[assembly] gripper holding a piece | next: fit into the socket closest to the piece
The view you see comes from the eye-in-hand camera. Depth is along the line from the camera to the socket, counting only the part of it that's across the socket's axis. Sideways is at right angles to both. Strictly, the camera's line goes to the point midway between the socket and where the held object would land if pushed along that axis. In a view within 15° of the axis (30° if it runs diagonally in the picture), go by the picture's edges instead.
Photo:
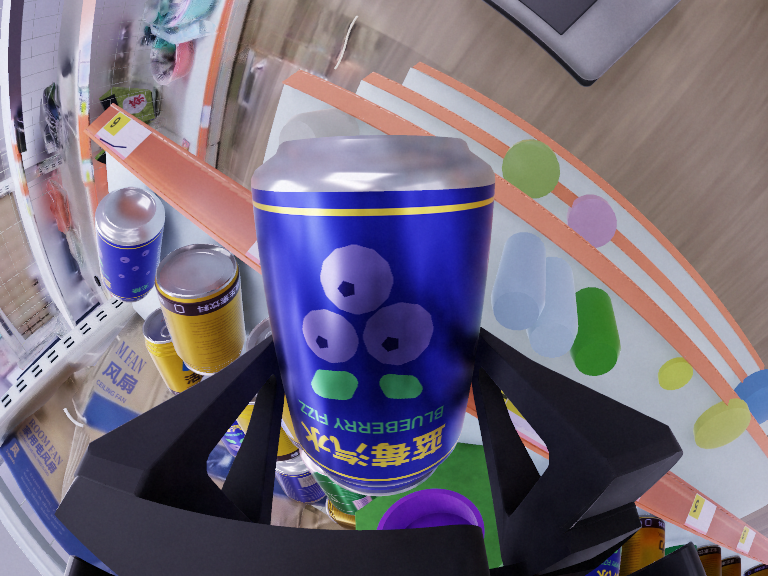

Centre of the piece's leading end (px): (379, 443)
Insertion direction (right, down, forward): [0.27, 0.86, 0.44]
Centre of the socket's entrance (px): (428, 534)
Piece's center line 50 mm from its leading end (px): (376, 347)
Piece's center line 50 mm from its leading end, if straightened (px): (337, 356)
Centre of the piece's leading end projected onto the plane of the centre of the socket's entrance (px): (427, 534)
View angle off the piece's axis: 39.4°
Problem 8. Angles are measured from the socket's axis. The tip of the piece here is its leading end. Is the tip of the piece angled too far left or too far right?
Too far left
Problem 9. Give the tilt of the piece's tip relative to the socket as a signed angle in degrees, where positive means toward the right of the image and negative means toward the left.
-15.1°
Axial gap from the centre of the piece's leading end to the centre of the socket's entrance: 116.9 mm
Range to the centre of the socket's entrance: 25.0 cm
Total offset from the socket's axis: 0.8 mm
